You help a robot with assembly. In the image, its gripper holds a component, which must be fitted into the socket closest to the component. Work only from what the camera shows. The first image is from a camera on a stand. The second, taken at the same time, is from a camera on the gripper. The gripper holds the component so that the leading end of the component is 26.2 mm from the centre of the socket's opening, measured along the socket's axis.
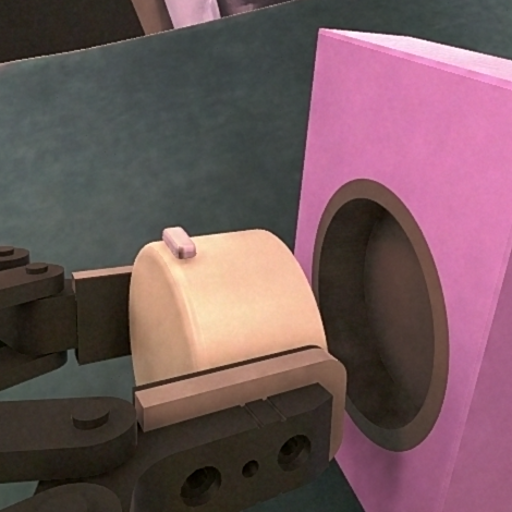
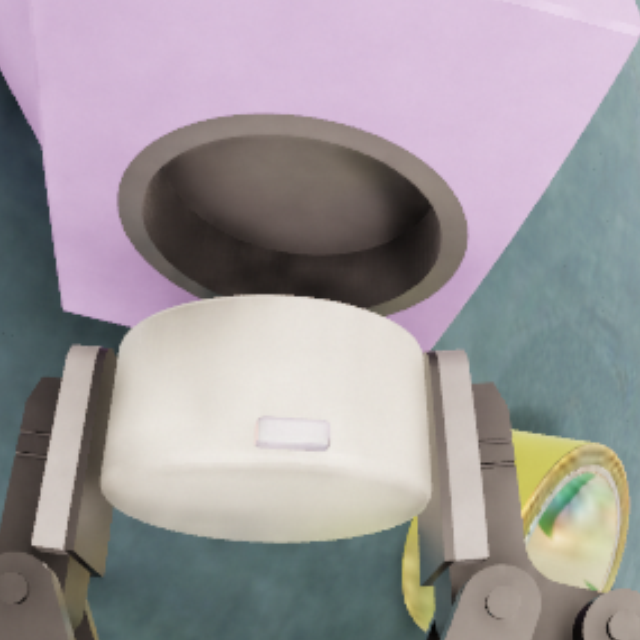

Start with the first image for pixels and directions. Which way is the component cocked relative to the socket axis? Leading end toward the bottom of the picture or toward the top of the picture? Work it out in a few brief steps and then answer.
Leading end at (270, 341)
20 mm back along its center line: (189, 361)
If it were straight, that would be at (186, 355)
The difference has a component of 6.0 px toward the bottom of the picture
At about 4.63 px/mm, that's 6.0 / 4.63 = 1.3 mm
Its back end leans asin(1.3 / 20) = 4° that way, so its leading end points toward the top of the picture
Answer: up
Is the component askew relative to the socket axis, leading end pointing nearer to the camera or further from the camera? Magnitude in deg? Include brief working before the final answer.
Leading end at (270, 341)
20 mm back along its center line: (189, 361)
If it were straight, that would be at (186, 355)
The difference has a component of 1.6 px nearer to the camera
At about 0.83 px/mm, that's 1.6 / 0.83 = 1.9 mm
Its back end leans asin(1.9 / 20) = 5° that way, so its leading end points further from the camera
Answer: further, 5 degrees
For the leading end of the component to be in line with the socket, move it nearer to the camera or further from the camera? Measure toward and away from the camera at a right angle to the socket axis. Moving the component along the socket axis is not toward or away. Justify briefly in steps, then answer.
The first image: leading end at (270, 341), socket at (365, 310)
The second image: leading end at (270, 368), socket at (289, 238)
Let g be the gap along the axis, d the offset away from the first image's camera, and s the offset downward in the first image
s ≈ 3.7 mm
In the first image it looks 23.9 mm out along the axis: 0.88 g + 0.48 d - 0.01 s = 23.9
In the second image it looks 0.5 mm across the axis (right is positive): -0.85 d + 0.53 s = 0.5
Solving: g = 26.3 mm, d = 1.7 mm
Answer: nearer
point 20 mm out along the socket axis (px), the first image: (294, 321)
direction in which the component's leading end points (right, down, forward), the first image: [0.84, -0.08, 0.54]
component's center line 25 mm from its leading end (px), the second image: (265, 501)
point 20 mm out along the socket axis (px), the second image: (274, 328)
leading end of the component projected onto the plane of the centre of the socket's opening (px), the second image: (290, 249)
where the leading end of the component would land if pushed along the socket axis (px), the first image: (365, 325)
